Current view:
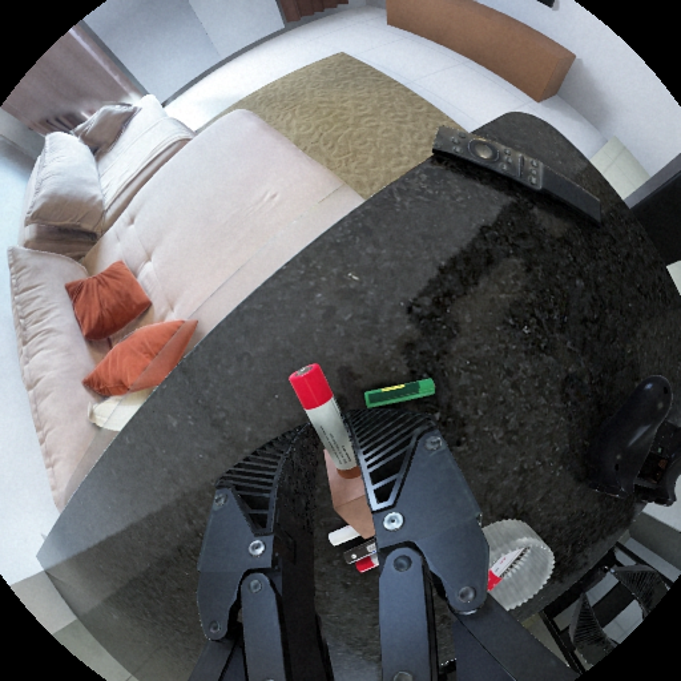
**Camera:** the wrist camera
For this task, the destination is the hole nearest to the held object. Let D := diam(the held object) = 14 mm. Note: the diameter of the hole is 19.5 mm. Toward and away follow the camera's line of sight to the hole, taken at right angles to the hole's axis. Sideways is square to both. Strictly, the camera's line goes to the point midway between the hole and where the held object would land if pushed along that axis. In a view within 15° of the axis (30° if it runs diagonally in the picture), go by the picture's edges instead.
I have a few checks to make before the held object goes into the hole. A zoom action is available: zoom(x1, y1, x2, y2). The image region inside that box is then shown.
zoom(260, 400, 400, 540)
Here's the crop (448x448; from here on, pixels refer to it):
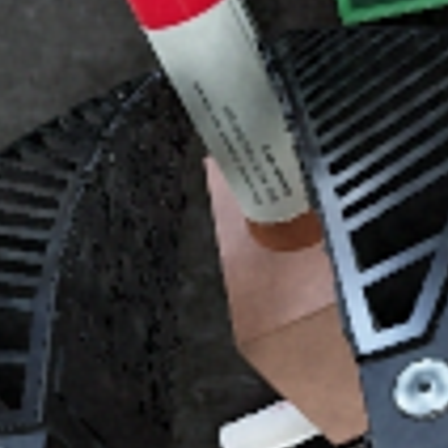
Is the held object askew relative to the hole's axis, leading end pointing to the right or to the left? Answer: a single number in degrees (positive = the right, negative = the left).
-6
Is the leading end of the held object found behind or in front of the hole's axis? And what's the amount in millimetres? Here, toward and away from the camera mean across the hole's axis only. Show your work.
Leading end at (286, 193), hole at (304, 199)
Gap along the axis ≈ 1.6 mm
Pushed straight in, it lands at (291, 199)
Its miss has a component of 7.4 px away from the viewer
Scale that way ≈ 4.38 px/mm
Offset = 7.4 / 4.38 = 1.7 mm
So: 1.7 mm behind
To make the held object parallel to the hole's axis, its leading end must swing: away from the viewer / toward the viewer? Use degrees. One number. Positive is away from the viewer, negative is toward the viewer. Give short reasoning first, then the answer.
Leading end at (286, 193)
30 mm back along its center line: (201, 28)
If it were straight, that would be at (187, 53)
The difference has a component of 15.6 px away from the viewer
At about 3.71 px/mm, that's 15.6 / 3.71 = 4.2 mm
Its back end leans asin(4.2 / 30) = 8° that way, so its leading end points toward the viewer
So: 8
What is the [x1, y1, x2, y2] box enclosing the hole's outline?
[246, 149, 365, 251]
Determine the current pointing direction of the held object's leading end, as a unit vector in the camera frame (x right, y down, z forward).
[0.40, 0.90, 0.18]
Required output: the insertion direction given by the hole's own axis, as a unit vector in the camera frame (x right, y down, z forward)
[0.45, 0.83, 0.34]
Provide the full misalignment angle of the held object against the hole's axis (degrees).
10
